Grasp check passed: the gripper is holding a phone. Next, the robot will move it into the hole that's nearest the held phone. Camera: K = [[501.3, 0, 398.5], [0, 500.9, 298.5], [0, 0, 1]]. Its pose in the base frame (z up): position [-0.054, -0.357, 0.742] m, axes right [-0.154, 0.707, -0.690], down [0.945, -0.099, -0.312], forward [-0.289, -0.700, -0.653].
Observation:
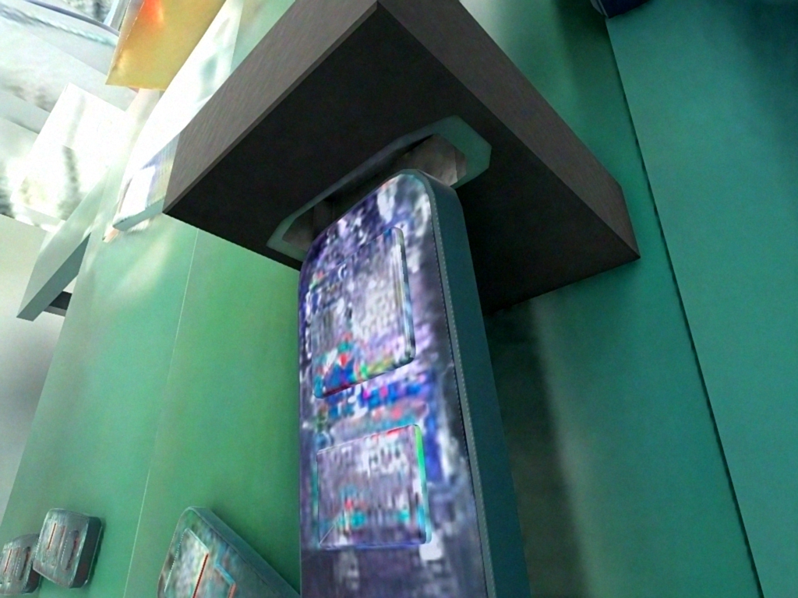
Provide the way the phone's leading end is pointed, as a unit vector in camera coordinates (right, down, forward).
[-0.09, -0.91, 0.40]
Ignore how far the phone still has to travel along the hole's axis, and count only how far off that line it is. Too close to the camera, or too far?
Too close.
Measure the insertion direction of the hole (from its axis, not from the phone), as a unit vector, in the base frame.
[-0.97, -0.24, 0.00]
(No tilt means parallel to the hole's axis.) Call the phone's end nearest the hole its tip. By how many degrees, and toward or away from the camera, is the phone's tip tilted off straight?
3 degrees, toward the camera.
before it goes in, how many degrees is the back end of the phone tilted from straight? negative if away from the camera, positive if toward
-3°
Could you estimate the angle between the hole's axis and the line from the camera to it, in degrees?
53
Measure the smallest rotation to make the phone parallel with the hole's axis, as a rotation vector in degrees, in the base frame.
[1, -5, -1]
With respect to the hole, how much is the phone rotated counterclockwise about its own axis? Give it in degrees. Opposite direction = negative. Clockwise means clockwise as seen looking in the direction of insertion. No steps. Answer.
6
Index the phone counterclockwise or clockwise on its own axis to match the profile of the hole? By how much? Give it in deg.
6 deg clockwise
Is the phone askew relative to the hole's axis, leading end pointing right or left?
Left
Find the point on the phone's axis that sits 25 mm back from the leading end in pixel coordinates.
(376, 316)
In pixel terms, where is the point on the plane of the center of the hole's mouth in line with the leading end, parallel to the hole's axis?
(367, 202)
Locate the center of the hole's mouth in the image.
(366, 204)
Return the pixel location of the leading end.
(367, 211)
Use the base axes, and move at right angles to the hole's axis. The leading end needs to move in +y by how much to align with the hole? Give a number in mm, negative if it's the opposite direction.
-0.7
